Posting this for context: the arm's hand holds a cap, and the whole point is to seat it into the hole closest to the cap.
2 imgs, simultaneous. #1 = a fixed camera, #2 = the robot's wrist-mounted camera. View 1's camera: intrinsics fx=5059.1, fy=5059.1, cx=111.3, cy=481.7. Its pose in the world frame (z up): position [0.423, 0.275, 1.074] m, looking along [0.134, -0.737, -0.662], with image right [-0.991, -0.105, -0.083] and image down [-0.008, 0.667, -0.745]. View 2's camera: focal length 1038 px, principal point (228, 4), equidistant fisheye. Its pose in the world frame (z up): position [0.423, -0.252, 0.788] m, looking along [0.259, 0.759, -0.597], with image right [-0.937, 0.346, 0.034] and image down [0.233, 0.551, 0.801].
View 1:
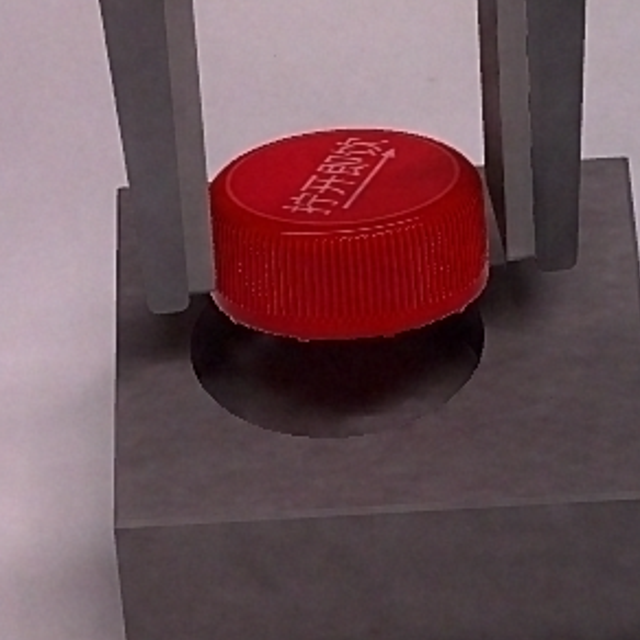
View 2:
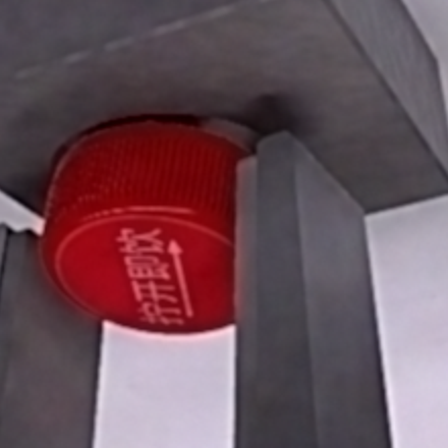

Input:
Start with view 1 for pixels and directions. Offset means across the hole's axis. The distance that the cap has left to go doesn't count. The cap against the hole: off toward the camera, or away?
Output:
away
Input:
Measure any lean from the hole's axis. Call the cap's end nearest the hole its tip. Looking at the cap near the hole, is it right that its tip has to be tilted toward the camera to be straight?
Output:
No
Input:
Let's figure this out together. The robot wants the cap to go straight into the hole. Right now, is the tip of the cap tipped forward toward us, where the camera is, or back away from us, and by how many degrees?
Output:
Forward toward us, 15 degrees.
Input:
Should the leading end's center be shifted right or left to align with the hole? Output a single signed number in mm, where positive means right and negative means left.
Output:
-2
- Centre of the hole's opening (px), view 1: (336, 340)
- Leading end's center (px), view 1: (349, 283)
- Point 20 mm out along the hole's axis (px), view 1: (326, 195)
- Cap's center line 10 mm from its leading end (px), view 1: (343, 198)
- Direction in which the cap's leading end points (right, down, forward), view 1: [0.08, 0.89, 0.45]
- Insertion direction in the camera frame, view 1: [0.08, 0.74, 0.66]
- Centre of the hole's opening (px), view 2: (167, 173)
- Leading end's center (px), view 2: (168, 199)
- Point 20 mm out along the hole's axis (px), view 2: (169, 314)
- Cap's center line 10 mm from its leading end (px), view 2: (159, 261)
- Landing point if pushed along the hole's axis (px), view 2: (168, 162)
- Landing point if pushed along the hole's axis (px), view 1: (351, 322)
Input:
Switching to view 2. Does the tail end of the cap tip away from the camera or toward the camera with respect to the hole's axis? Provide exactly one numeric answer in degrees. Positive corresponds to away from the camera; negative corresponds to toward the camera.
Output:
-13
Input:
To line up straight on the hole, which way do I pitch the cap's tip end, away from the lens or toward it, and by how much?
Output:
Toward the lens, 13°
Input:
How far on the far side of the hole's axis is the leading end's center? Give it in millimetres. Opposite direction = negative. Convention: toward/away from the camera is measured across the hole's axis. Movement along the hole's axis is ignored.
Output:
-3
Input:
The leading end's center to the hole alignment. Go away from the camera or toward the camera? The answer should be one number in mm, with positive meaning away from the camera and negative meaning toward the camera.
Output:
+3
